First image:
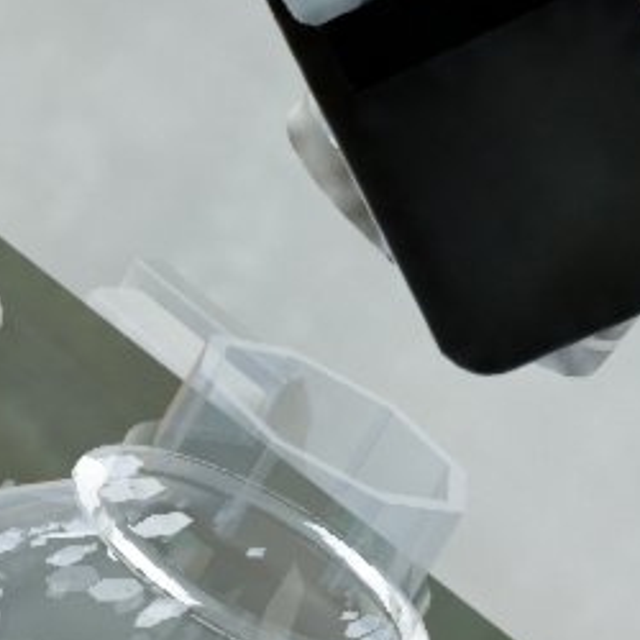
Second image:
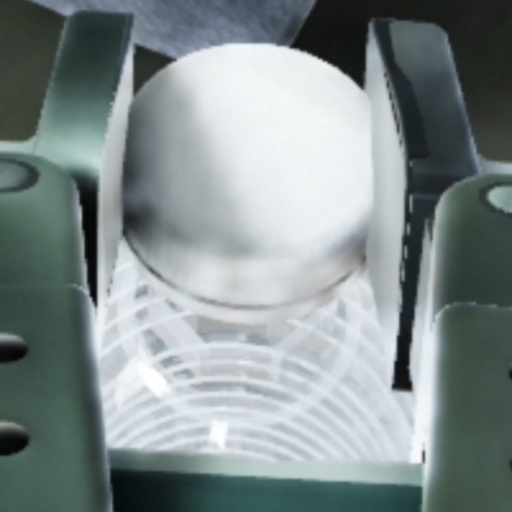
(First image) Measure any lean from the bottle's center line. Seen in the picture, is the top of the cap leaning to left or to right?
right
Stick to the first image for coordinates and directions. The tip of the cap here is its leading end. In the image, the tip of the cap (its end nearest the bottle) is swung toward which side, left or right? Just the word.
left
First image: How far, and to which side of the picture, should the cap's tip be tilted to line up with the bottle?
9° to the right
